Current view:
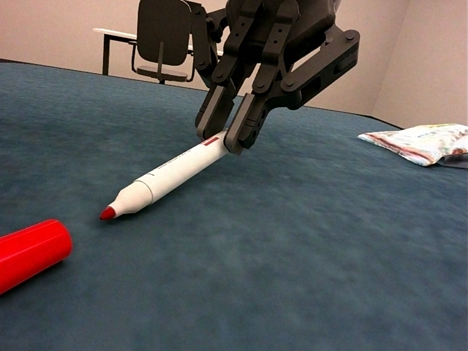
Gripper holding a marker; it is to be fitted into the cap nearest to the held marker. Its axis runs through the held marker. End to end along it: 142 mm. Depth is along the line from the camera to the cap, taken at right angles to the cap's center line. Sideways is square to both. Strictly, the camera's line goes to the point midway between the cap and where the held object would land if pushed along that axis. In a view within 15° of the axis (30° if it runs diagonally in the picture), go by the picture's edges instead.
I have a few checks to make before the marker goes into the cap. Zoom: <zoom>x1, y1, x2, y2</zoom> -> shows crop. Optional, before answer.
<zoom>0, 150, 170, 320</zoom>
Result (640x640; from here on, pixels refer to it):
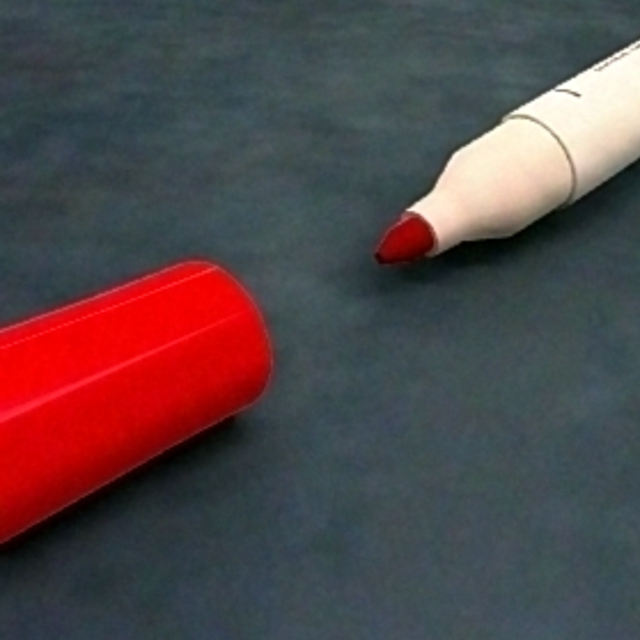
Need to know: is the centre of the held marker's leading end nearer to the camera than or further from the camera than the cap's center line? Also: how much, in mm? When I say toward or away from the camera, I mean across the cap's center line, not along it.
Further, 5 mm
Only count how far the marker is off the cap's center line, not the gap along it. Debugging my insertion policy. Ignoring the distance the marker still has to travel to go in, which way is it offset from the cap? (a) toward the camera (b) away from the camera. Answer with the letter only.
b
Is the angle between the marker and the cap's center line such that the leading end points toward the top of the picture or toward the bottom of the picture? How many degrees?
Down, 7°
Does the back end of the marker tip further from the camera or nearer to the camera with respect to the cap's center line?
Nearer
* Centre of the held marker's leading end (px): (379, 258)
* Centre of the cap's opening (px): (218, 333)
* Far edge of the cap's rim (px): (183, 349)
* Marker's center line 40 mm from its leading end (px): (602, 121)
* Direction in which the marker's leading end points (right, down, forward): [-0.48, 0.39, -0.79]
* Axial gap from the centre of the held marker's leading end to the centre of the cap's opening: 24 mm
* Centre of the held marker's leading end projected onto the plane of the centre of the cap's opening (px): (189, 345)
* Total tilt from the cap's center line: 9°
